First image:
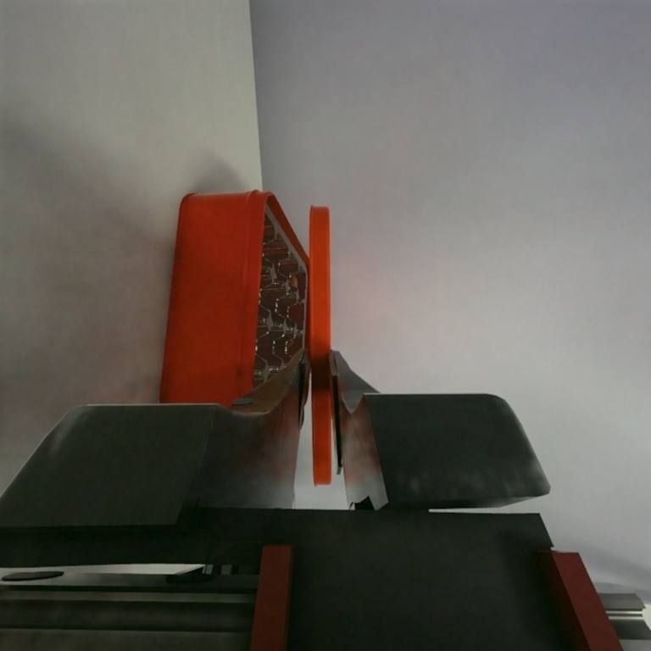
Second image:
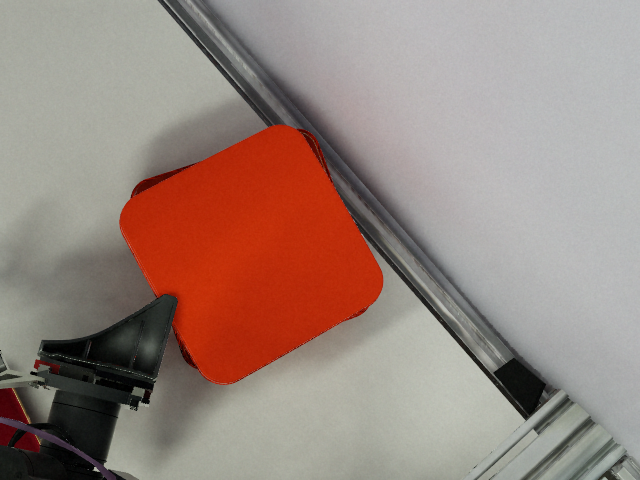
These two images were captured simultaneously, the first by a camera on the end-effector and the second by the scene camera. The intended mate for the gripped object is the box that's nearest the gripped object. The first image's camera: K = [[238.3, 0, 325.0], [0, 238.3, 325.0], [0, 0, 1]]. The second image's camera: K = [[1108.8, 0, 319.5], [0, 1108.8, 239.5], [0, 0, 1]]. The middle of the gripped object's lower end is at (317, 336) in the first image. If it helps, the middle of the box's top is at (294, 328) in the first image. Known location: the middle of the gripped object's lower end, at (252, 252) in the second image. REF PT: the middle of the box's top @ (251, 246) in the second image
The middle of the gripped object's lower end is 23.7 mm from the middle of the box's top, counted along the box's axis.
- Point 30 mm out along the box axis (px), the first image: (324, 329)
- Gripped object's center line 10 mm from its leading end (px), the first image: (327, 336)
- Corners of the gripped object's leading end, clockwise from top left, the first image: (307, 186), (319, 257), (321, 394), (312, 509)
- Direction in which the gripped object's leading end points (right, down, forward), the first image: [-1.00, 0.01, 0.01]
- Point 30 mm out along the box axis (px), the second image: (251, 243)
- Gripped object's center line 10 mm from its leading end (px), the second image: (253, 250)
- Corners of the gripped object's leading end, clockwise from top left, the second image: (107, 210), (290, 116), (393, 292), (212, 397)
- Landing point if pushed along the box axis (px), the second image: (252, 254)
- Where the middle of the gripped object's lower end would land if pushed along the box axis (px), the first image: (293, 335)
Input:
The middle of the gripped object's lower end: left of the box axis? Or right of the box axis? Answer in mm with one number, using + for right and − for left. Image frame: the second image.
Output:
+1.0
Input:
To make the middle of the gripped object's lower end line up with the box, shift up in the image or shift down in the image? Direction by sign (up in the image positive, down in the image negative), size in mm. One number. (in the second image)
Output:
+7.6
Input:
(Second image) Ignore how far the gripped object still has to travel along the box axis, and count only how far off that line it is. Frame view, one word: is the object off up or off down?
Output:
down
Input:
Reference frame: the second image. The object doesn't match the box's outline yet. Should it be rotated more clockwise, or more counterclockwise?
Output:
It should be rotated more clockwise.
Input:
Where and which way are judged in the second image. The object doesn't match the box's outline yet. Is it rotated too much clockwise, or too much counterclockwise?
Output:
It's rotated too much counterclockwise.
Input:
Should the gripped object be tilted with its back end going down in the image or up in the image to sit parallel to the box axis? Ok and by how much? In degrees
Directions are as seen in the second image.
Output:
Down, 5 degrees
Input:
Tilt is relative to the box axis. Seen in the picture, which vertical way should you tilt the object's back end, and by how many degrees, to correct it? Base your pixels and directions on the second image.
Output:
Down, 5°
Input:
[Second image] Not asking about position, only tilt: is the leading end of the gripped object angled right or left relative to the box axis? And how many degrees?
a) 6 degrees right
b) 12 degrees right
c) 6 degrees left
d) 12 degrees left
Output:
c
